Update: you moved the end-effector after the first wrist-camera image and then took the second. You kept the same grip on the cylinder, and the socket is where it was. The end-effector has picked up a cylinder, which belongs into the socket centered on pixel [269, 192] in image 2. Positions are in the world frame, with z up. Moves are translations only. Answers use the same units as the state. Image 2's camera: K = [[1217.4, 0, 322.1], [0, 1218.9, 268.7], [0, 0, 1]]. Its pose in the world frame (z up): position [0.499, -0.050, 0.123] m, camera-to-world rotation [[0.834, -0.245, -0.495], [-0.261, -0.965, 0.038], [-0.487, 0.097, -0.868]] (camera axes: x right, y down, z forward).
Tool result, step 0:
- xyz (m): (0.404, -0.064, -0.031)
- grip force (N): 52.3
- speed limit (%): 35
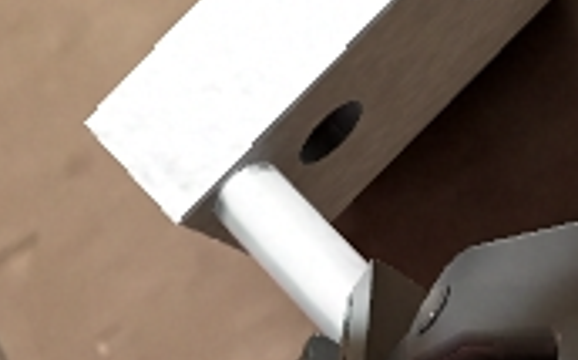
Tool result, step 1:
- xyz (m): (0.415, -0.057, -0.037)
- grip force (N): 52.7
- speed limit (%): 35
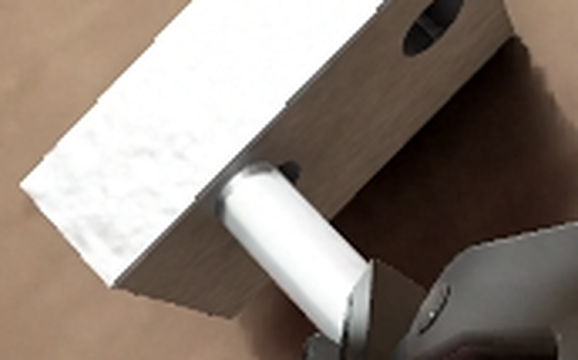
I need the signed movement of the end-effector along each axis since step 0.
(0.011, 0.007, -0.006)

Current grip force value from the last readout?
52.7 N
